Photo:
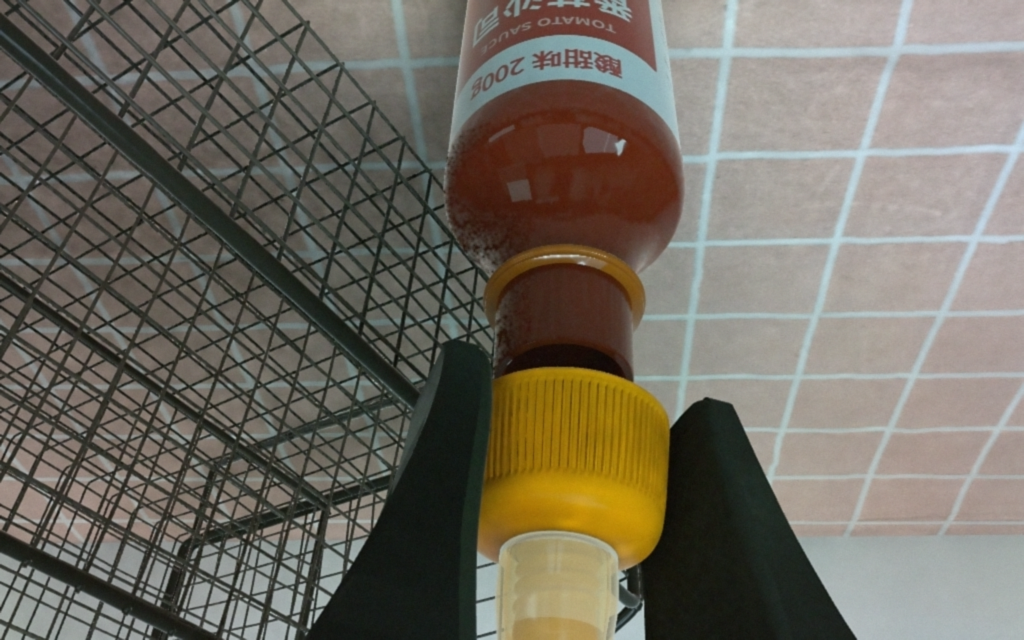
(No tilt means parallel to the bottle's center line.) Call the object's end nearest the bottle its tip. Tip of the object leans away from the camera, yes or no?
No
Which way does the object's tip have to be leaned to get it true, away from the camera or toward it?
Away
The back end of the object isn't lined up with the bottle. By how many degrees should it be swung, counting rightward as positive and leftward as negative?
+2.1°
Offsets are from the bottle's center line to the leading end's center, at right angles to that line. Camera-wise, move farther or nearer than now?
Farther
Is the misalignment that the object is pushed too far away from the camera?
No
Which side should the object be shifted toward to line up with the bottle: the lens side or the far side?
the far side
